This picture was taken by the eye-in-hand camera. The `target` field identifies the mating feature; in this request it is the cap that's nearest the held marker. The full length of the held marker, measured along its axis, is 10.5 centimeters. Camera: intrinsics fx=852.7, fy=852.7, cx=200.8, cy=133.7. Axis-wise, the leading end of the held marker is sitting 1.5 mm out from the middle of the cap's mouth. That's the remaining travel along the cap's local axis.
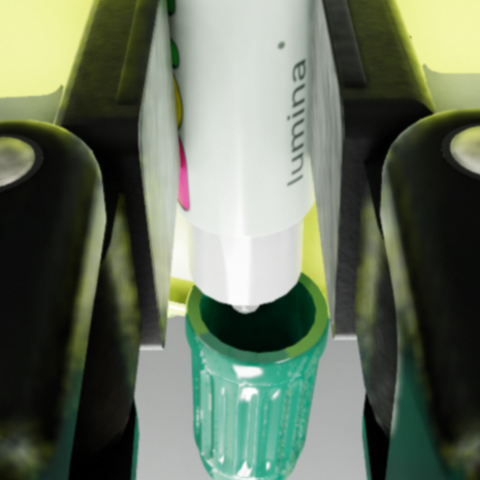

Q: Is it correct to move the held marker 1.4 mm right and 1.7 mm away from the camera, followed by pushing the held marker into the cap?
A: Not yet. Swing the held marker's tail end 3 deg right, pivoting on its leading end. Then make that move, and slide it straight in.

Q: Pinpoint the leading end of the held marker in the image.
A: [246, 308]

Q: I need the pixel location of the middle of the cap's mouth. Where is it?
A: [257, 307]

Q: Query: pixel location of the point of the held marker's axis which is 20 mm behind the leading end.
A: [242, 183]

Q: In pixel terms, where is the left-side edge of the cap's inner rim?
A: [199, 303]

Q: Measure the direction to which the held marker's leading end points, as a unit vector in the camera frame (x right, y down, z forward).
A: [0.05, 0.82, 0.57]

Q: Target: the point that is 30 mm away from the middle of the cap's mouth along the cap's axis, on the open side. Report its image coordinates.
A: [270, 113]

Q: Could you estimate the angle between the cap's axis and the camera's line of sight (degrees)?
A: 44

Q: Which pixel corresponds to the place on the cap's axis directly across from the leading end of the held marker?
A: [258, 299]

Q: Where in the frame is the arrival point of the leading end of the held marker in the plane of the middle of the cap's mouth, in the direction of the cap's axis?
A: [245, 316]
